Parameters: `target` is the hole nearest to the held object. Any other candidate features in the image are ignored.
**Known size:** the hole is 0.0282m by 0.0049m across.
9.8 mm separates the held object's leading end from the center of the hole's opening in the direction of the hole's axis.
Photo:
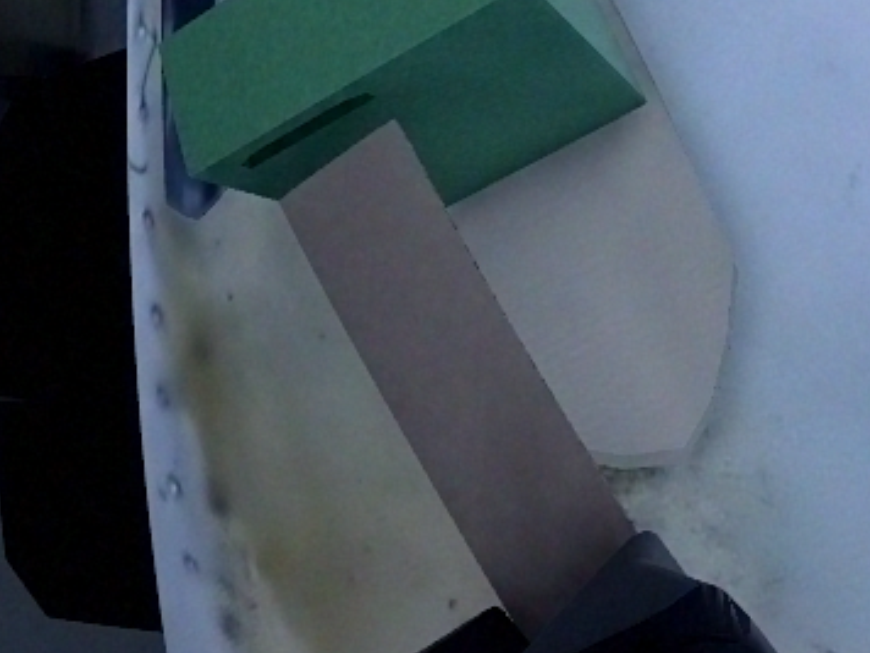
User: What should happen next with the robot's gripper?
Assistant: Tilt the held object's rear end 9 degrees left and 2 degrees toward the camera, pivoting on its leading end. Shift the held object 0.4 cm left and 0.6 cm away from the camera. Then guide it straight in.
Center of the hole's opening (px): (303, 131)
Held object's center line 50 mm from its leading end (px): (484, 432)
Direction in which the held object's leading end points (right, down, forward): [-0.50, -0.81, 0.30]
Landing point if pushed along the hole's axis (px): (318, 110)
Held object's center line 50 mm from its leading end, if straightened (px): (438, 452)
